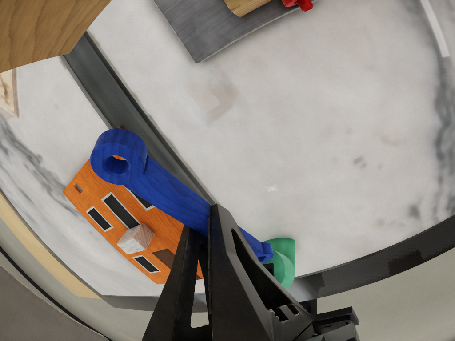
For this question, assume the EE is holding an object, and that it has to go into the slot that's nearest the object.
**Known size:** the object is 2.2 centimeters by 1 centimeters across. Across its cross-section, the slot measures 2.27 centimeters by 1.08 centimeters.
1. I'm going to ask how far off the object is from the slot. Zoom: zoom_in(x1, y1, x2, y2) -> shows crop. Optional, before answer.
zoom_in(220, 210, 320, 310)
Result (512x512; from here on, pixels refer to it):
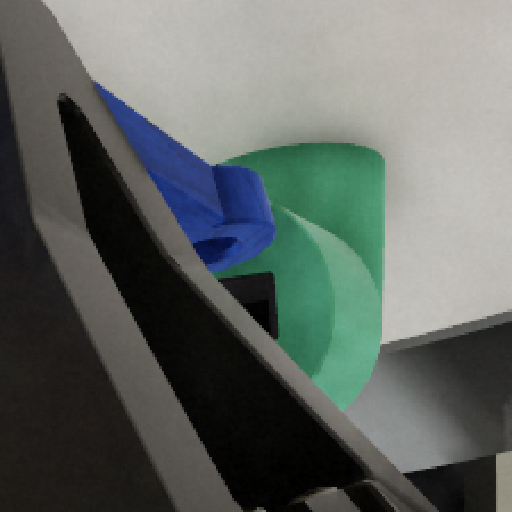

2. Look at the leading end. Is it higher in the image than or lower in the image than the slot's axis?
higher

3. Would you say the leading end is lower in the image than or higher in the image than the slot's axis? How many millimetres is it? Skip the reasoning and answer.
13.4 mm higher

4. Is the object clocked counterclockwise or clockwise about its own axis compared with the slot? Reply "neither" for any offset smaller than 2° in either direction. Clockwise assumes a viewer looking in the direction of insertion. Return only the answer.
counterclockwise

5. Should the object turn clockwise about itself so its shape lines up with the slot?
yes

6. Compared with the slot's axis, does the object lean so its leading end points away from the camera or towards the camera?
towards

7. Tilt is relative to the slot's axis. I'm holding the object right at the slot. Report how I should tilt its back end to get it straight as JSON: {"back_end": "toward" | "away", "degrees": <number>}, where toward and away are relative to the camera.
{"back_end": "toward", "degrees": 4}

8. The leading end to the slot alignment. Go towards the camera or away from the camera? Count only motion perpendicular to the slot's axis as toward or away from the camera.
away

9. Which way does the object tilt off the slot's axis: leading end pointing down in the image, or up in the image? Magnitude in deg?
4° down

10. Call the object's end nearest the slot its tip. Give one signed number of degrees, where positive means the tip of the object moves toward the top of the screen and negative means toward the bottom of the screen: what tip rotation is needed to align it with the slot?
4
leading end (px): [227, 239]
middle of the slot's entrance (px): [205, 314]
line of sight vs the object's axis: 27°
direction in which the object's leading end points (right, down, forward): [0.51, 0.54, 0.67]
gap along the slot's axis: 9.9 mm
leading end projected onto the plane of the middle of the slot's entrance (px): [248, 247]
